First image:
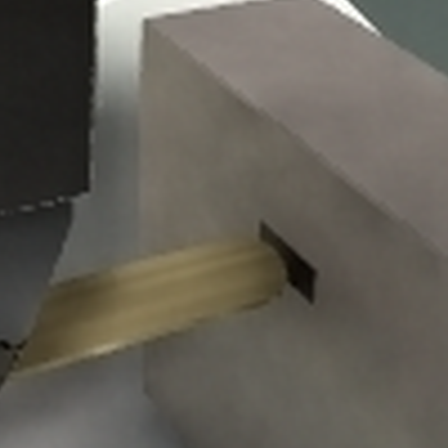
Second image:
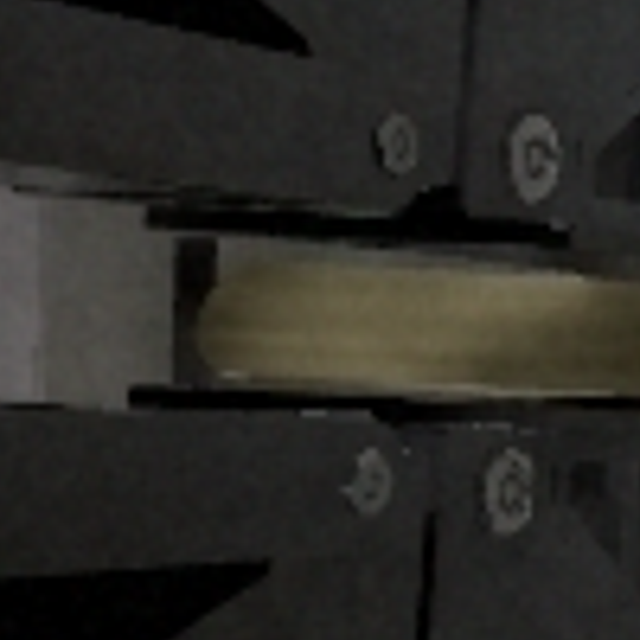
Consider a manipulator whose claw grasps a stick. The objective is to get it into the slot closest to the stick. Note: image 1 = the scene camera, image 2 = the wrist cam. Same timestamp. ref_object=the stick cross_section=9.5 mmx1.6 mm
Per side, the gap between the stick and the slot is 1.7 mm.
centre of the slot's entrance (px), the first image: (286, 261)
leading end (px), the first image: (280, 263)
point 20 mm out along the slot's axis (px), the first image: (139, 306)
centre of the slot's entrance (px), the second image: (193, 319)
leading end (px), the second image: (204, 318)
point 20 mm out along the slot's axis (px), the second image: (440, 330)
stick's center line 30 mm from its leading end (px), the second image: (567, 337)
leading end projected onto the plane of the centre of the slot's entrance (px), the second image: (193, 317)
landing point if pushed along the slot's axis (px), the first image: (286, 261)

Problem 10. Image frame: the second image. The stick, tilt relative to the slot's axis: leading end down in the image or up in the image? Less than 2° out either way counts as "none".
none

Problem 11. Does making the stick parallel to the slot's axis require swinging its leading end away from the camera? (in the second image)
no

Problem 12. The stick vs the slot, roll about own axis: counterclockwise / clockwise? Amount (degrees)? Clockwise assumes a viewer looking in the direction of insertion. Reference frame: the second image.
clockwise, 22°

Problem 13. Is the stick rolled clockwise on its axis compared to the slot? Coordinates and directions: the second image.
yes
